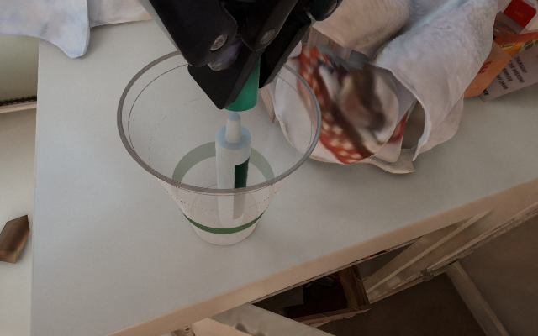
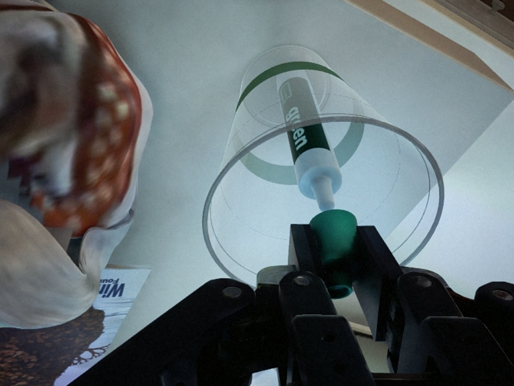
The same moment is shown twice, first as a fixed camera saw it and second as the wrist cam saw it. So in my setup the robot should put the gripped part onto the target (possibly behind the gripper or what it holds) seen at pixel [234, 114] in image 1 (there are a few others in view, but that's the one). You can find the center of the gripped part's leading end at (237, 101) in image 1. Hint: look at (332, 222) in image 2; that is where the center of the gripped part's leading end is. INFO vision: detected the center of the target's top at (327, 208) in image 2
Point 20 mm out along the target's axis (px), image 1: (235, 80)
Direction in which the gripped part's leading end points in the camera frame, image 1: [-0.04, 0.74, 0.67]
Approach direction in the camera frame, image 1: [-0.11, 0.56, 0.82]
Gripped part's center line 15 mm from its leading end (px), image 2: (334, 259)
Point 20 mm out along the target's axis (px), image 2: (339, 247)
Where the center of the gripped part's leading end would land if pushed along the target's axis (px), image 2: (327, 206)
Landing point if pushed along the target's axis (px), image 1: (237, 116)

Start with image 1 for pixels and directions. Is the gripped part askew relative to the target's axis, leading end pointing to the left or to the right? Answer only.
Right

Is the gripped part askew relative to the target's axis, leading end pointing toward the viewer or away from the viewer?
Toward

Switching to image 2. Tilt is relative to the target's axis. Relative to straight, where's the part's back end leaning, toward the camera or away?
It's leaning away from the camera.

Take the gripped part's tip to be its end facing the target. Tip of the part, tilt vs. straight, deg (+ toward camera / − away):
9°
